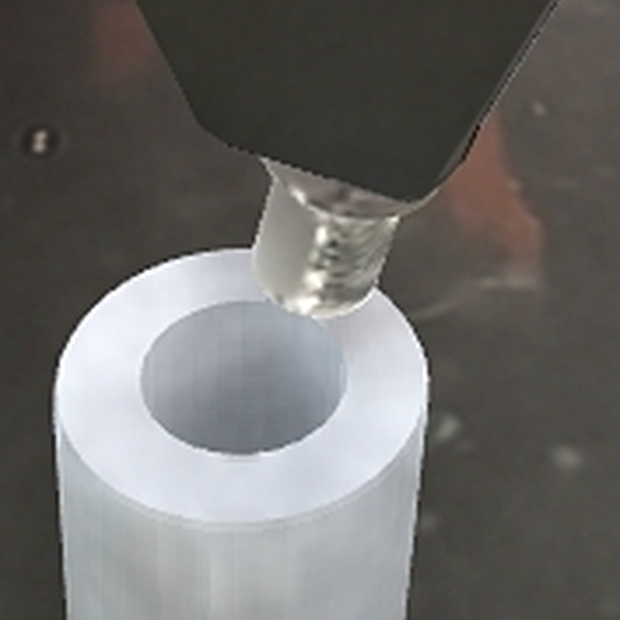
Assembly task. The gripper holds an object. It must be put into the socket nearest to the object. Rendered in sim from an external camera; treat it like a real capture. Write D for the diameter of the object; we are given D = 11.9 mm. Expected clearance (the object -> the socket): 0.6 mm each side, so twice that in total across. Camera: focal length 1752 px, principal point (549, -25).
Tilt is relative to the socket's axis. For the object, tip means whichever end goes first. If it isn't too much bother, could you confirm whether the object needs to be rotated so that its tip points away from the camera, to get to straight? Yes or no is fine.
No

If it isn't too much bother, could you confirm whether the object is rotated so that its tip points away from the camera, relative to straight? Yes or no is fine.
Yes

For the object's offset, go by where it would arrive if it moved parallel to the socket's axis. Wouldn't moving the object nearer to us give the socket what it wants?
Yes

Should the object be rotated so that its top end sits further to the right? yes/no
no

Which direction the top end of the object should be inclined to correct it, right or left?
It should be inclined to the left.

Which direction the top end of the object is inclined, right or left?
It is inclined to the right.

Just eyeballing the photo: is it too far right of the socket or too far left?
It's too far right.
